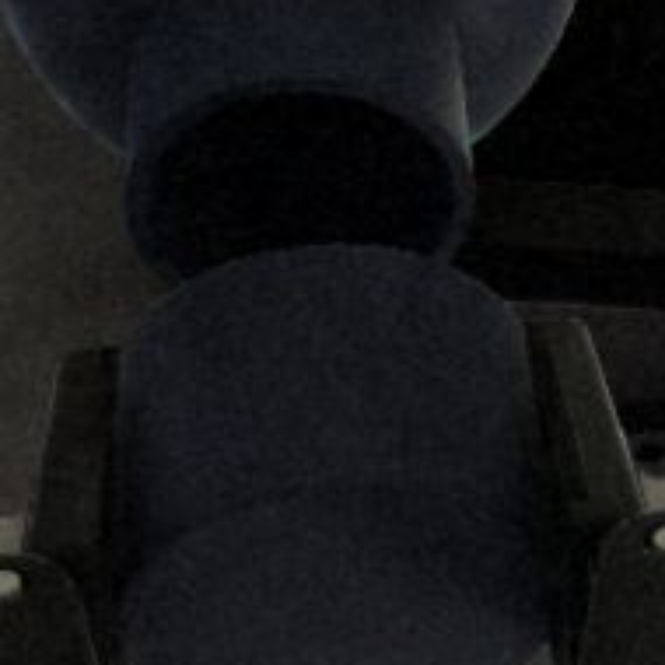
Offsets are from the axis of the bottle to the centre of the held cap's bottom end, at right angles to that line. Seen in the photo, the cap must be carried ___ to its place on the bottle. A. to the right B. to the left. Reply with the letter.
B
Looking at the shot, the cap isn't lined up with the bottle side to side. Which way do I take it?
Left
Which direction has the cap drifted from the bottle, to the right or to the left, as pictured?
It has drifted to the right.
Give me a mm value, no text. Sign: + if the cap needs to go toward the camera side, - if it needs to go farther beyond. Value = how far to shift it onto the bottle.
7
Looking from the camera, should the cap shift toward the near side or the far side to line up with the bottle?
Near side
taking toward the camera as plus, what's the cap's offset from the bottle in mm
-7 mm
